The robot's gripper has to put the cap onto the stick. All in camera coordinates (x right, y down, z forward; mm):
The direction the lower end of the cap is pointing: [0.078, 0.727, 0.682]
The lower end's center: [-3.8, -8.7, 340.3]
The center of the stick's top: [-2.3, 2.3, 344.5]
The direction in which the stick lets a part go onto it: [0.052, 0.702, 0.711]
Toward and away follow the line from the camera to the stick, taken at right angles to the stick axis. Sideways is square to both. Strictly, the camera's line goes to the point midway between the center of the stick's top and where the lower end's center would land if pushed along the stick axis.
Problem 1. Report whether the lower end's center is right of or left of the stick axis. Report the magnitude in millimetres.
left, 1 mm

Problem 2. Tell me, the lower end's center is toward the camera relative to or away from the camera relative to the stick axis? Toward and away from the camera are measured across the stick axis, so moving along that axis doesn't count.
away

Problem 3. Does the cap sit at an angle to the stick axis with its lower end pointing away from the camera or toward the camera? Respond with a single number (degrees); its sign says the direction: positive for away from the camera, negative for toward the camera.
-2

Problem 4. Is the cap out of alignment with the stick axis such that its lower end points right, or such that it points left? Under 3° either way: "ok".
ok
